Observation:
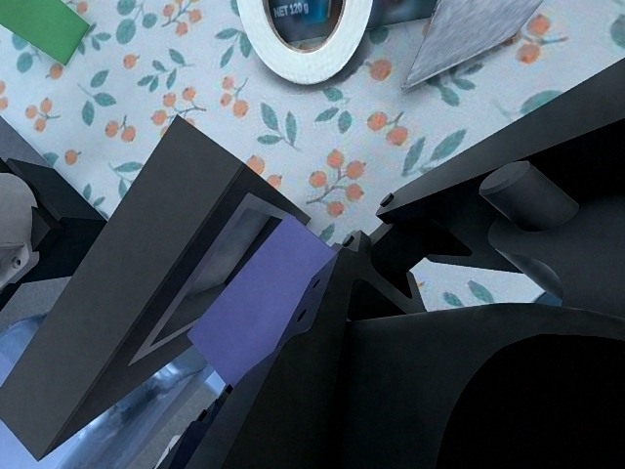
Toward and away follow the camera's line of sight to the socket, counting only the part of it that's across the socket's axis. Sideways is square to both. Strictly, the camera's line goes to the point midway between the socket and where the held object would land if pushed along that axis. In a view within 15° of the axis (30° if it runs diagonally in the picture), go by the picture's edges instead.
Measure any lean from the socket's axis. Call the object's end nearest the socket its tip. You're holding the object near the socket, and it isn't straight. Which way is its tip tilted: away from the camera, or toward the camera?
away

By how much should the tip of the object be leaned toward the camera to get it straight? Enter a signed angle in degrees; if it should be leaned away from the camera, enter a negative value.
5°

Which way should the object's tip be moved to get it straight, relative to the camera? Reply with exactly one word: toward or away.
toward

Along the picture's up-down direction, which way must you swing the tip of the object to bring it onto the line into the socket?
Downward

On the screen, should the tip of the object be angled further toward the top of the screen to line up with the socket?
No

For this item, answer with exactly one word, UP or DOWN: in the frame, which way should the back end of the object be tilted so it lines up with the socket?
UP

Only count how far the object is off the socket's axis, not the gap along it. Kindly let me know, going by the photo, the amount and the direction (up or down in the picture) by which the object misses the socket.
Up, 8 mm

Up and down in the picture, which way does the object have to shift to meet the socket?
Down

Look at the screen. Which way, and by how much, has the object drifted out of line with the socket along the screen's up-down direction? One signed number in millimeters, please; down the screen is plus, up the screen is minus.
-8 mm
